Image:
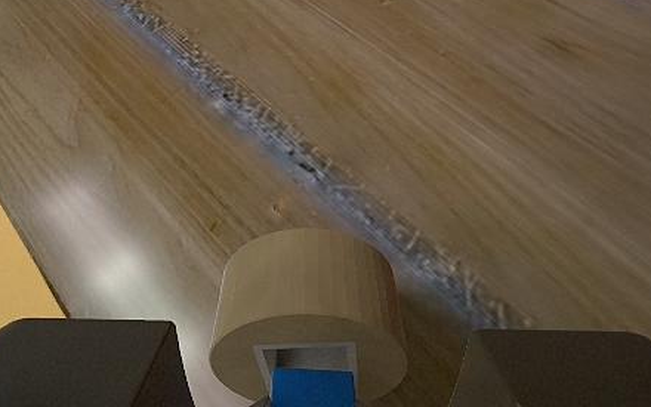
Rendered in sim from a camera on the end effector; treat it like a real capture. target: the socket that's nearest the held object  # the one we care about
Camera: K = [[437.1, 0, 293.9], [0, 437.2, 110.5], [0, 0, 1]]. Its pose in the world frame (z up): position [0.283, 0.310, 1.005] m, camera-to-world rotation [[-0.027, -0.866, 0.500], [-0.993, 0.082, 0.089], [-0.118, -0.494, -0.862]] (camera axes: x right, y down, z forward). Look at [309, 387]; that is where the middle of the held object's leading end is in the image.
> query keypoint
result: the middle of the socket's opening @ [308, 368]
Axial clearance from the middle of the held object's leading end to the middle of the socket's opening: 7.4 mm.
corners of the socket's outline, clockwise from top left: [261, 349], [346, 346], [350, 386], [274, 388]
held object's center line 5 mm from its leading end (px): [309, 404]
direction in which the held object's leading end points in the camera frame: [0.01, -0.57, 0.82]
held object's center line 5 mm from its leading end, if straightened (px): [309, 404]
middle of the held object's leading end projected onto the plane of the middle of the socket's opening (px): [309, 363]
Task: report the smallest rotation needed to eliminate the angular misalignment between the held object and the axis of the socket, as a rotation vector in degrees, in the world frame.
[0, 0, -1]
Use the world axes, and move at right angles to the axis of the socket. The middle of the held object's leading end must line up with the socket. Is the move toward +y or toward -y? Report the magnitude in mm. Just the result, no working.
1 mm +y
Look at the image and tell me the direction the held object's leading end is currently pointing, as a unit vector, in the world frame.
[0.90, 0.02, -0.43]
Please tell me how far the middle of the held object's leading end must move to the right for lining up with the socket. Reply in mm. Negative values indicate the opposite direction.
0
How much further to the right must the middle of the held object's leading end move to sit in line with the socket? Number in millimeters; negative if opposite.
0
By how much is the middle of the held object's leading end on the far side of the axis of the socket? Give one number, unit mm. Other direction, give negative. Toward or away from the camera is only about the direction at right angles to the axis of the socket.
-4
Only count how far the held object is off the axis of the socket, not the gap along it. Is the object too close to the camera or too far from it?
Too close
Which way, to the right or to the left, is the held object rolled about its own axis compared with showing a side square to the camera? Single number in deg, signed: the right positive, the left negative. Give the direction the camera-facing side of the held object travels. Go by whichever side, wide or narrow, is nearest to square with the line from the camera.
6
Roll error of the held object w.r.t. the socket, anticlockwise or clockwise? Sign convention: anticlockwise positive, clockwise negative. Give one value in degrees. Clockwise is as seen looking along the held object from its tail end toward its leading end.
-12
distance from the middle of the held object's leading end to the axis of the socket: 4 mm
